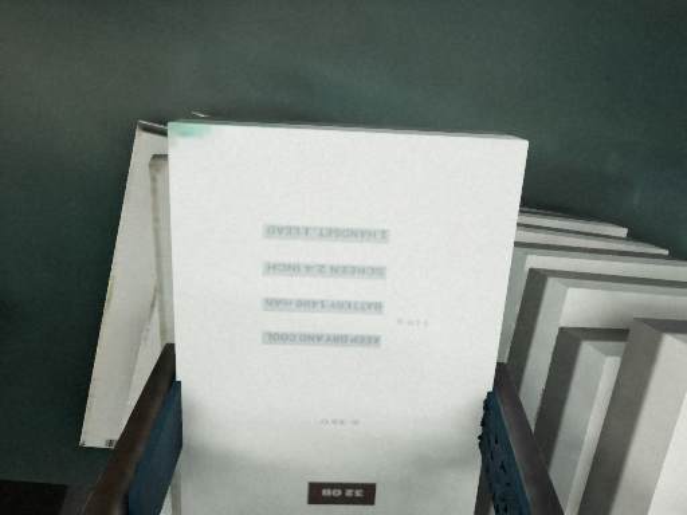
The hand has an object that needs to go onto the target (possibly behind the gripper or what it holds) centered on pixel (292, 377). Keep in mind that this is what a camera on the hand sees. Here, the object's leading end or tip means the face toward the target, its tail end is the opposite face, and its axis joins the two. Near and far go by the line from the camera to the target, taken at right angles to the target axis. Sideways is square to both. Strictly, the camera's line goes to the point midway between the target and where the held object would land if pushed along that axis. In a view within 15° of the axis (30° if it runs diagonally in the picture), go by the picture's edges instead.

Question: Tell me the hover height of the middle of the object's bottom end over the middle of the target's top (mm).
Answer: 20.4 mm

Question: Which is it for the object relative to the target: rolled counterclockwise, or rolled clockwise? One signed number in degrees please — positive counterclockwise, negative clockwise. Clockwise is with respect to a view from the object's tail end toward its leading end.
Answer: -1.5

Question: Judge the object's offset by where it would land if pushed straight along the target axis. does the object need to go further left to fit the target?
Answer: yes

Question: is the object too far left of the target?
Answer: no

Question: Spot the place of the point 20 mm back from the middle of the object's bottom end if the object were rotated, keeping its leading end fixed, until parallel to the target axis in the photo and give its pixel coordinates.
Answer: x=349, y=398

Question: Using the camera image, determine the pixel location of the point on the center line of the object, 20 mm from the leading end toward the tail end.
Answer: x=335, y=401

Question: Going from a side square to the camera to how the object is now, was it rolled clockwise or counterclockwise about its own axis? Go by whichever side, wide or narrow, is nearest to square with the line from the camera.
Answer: clockwise

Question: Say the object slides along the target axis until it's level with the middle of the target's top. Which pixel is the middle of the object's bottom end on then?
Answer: x=319, y=341

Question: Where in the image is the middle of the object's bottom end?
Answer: x=333, y=367

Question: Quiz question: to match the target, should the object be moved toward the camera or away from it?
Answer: Away from it

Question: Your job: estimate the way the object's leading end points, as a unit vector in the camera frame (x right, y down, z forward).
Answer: [-0.04, -0.30, 0.95]

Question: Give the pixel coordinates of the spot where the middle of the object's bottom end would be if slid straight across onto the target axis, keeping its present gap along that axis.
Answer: x=302, y=407

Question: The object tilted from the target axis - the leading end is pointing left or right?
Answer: right

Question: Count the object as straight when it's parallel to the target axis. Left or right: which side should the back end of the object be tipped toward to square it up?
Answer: Right

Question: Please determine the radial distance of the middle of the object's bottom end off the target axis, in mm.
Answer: 16.4 mm
